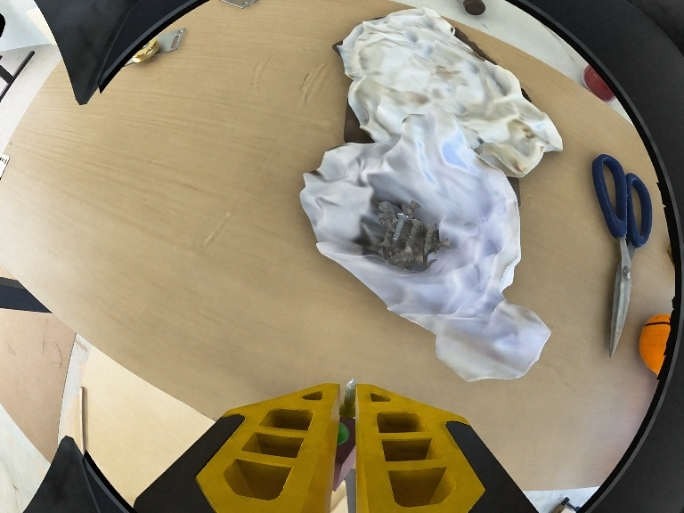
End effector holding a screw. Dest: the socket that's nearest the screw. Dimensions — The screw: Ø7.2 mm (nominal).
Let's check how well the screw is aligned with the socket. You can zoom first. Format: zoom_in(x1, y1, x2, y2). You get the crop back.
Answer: zoom_in(270, 330, 410, 470)
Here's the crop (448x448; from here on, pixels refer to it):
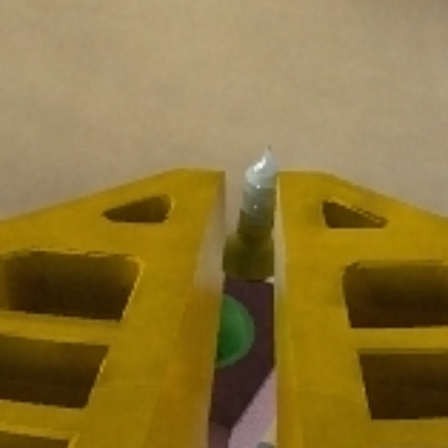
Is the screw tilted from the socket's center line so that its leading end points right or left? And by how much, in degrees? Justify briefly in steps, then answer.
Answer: Leading end at (248, 261)
10 mm back along its center line: (260, 194)
If it were straight, that would be at (262, 193)
The difference has a component of 1.7 px left
At about 10.32 px/mm, that's 1.7 / 10.32 = 0.2 mm
Its rear end leans asin(0.2 / 10) = 1° that way, so its leading end points right
Final answer: right, 1 deg
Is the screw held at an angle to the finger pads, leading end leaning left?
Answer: yes
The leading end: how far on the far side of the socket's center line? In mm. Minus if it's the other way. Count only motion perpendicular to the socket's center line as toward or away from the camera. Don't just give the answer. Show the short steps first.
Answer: Leading end at (248, 261), socket at (199, 326)
Gap along the axis ≈ 16.0 mm
Pushed straight in, it lands at (228, 352)
Its miss has a component of 19.6 px toward the camera
Scale that way ≈ 6.48 px/mm
Offset = 19.6 / 6.48 = 3.0 mm
Final answer: -3.0
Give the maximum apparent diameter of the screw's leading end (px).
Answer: 70 px
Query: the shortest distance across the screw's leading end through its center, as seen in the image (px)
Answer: 49 px
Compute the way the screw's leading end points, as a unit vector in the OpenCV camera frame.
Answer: [-0.11, 0.94, 0.32]
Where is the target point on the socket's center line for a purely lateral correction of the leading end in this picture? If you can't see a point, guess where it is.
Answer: (216, 235)
